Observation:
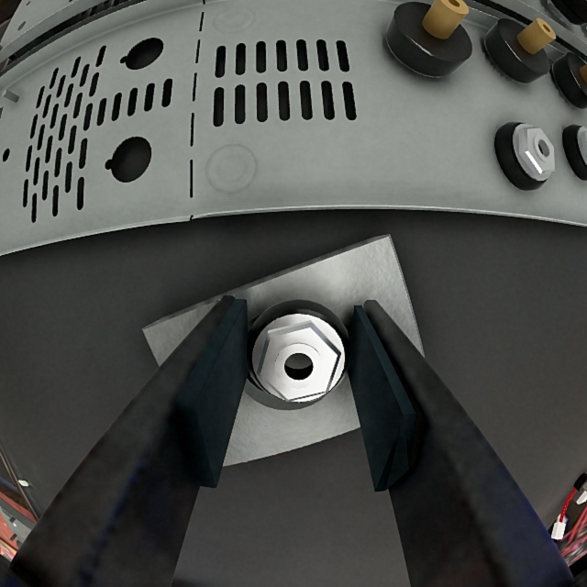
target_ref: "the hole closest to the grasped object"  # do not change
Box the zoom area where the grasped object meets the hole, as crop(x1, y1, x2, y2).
crop(160, 240, 400, 480)
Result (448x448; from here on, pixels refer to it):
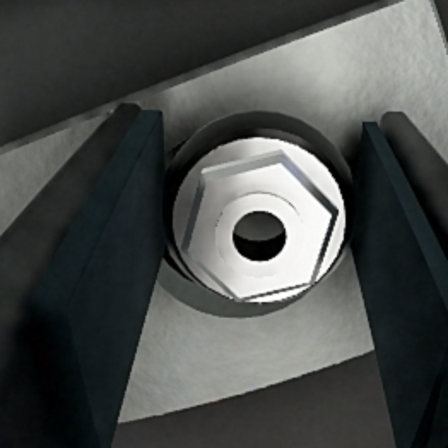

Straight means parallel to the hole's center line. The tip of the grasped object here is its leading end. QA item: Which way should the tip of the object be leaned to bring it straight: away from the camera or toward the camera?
The tip should be leaned 4° toward the camera.

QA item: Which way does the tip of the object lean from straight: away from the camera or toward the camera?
The tip leans 4° away from the camera.

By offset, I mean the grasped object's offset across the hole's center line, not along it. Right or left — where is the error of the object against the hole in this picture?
Right
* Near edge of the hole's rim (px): [233, 126]

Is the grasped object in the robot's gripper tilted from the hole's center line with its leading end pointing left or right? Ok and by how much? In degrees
Right, 1°

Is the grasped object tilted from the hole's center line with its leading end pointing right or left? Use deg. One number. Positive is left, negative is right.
-1
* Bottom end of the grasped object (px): [258, 205]
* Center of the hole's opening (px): [237, 229]
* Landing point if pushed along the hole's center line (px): [257, 201]
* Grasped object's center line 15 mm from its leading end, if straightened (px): [261, 243]
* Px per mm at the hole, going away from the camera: 5.8
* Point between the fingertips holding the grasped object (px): [259, 180]
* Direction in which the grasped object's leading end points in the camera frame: [0.00, -0.07, 1.00]

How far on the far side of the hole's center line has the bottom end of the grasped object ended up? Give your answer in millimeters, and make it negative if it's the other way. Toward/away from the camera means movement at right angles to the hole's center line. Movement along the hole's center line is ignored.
-4.6

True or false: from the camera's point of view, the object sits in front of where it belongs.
True
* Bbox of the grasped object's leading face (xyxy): [163, 110, 353, 292]
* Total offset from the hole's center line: 5.7 mm
